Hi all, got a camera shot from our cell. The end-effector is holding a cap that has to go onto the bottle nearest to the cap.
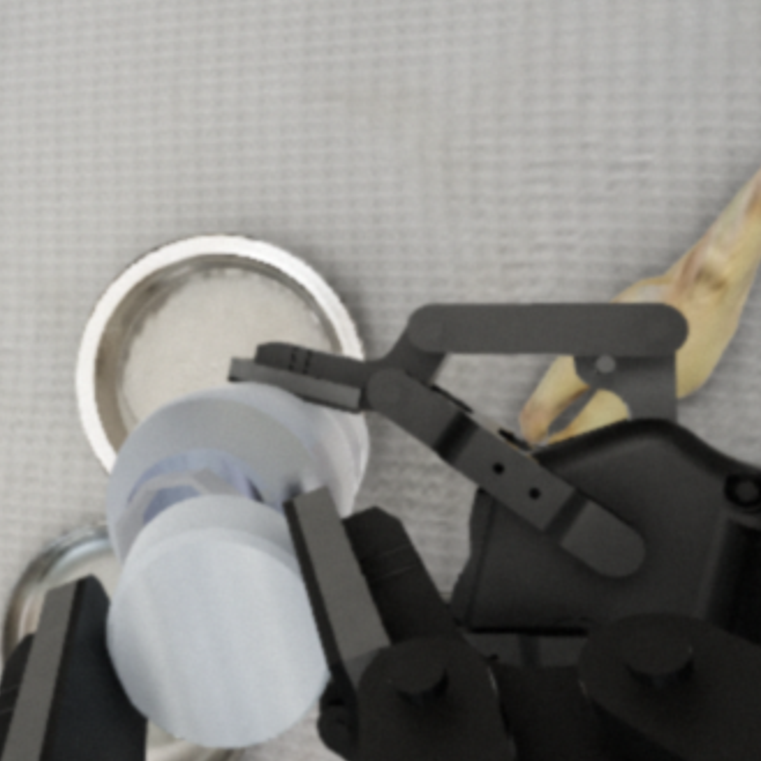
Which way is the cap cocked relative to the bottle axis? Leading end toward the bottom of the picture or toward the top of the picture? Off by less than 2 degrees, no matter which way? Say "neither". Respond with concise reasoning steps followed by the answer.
Leading end at (222, 593)
10 mm back along its center line: (219, 622)
If it were straight, that would be at (207, 613)
The difference has a component of 8.4 px toward the bottom of the picture
At about 7.07 px/mm, that's 8.4 / 7.07 = 1.2 mm
Its back end leans asin(1.2 / 10) = 7° that way, so its leading end points toward the top of the picture
Final answer: Up
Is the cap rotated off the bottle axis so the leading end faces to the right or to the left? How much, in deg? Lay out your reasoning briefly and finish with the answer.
Leading end at (222, 593)
10 mm back along its center line: (219, 622)
If it were straight, that would be at (207, 613)
The difference has a component of 12.4 px to the right
At about 6.85 px/mm, that's 12.4 / 6.85 = 1.8 mm
Its back end leans asin(1.8 / 10) = 10° that way, so its leading end points to the left
Final answer: Left, 10 degrees
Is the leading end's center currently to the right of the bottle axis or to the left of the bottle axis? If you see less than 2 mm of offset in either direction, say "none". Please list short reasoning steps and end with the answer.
Leading end at (222, 593), bottle at (177, 544)
Gap along the axis ≈ 26.3 mm
Pushed straight on, it lands at (252, 552)
Its miss has a component of 75.0 px to the right
Scale that way ≈ 5.21 px/mm
Offset = 75.0 / 5.21 = 14.4 mm
Final answer: Right
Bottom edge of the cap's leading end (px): (222, 690)
